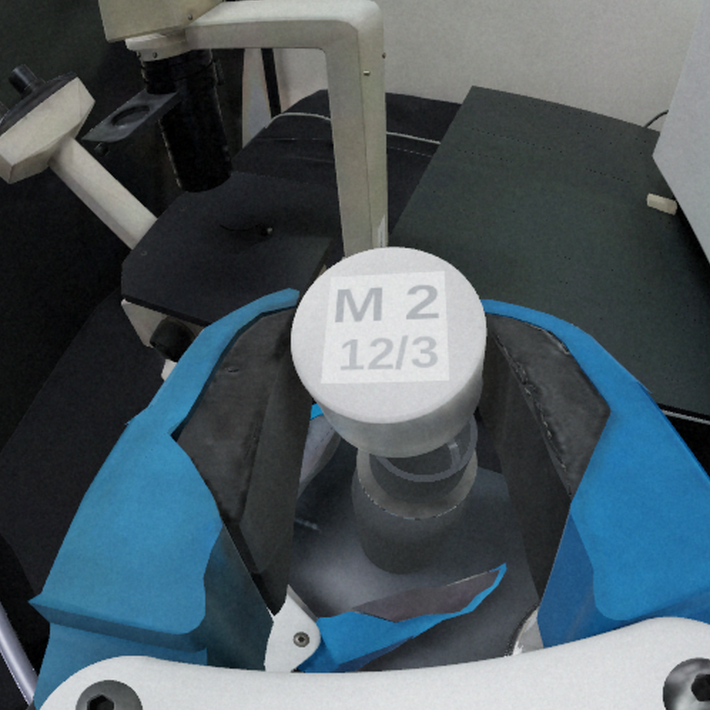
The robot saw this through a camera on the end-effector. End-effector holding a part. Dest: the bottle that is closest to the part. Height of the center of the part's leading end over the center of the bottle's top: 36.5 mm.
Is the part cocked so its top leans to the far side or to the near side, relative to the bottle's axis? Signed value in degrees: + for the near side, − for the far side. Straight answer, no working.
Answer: 11
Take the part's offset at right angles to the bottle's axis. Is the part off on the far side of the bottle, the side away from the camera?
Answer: No
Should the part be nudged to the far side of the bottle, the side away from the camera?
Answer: Yes
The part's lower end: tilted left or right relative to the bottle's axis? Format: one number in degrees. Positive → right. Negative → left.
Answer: 6
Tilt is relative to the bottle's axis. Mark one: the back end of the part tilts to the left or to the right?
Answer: left
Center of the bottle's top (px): (423, 430)
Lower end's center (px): (399, 375)
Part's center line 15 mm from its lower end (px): (392, 350)
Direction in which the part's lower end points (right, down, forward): [0.15, 0.50, 0.86]
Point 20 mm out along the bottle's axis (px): (429, 400)
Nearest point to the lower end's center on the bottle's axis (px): (434, 368)
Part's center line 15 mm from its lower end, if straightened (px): (401, 340)
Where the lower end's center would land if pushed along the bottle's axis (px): (395, 436)
